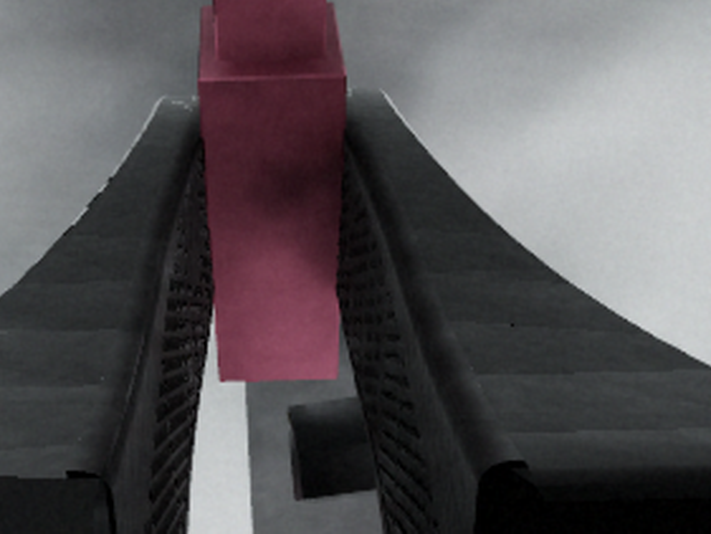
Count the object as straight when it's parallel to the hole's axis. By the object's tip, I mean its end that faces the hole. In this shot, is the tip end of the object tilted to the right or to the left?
It's tilted to the left.

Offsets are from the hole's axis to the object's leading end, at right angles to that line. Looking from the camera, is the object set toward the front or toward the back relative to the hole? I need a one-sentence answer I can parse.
It is set toward the back.

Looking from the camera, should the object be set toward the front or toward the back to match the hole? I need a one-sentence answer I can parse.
It should be set toward the front.

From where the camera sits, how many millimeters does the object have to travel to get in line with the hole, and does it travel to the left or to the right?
6.0 mm, to the right

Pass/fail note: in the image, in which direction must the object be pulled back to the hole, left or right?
Right

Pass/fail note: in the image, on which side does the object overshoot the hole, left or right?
Left
